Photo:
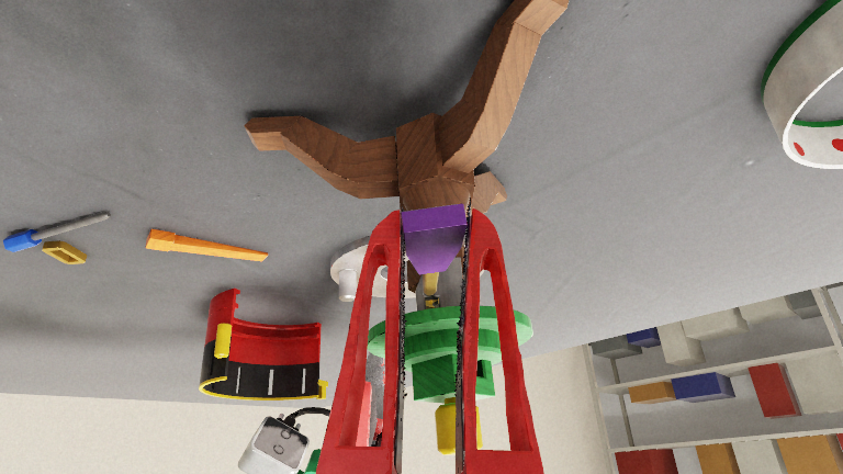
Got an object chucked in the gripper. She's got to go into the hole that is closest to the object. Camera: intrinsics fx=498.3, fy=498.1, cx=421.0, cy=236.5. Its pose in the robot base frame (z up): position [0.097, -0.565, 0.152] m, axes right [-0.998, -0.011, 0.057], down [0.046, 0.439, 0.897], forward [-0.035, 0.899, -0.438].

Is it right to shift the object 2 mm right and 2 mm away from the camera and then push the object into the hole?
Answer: Not yet. That move goes the wrong way. Tilt the object's back end 6° away from the camera, pivoting on its leading end. Roll it 5° clockwise, as seen from its back end. Move the object 2 mm right and 2 mm towards the camera. Then push it straight in.
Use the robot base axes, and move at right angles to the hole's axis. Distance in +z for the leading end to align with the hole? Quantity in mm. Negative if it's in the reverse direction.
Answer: 2
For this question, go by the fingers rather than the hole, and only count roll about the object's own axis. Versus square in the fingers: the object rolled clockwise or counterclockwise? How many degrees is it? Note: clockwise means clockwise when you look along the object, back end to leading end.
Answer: 10° counterclockwise
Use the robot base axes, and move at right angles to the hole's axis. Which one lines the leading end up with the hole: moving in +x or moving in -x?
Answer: -x
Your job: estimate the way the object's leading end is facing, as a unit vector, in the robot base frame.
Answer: [-0.02, 0.99, -0.10]
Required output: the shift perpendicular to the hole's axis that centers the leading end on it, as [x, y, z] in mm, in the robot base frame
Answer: [-1.3, 0.0, 2.2]
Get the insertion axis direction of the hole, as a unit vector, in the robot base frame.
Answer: [0.00, 1.00, 0.00]
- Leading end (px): (429, 289)
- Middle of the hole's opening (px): (432, 303)
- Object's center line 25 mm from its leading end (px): (430, 271)
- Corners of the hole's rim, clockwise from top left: (424, 296), (439, 296), (440, 309), (425, 310)
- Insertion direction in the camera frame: [-0.01, 0.44, 0.90]
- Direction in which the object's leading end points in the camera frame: [0.00, 0.34, 0.94]
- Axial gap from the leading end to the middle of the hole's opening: 10 mm
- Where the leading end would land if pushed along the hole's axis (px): (428, 298)
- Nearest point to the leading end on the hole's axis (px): (433, 294)
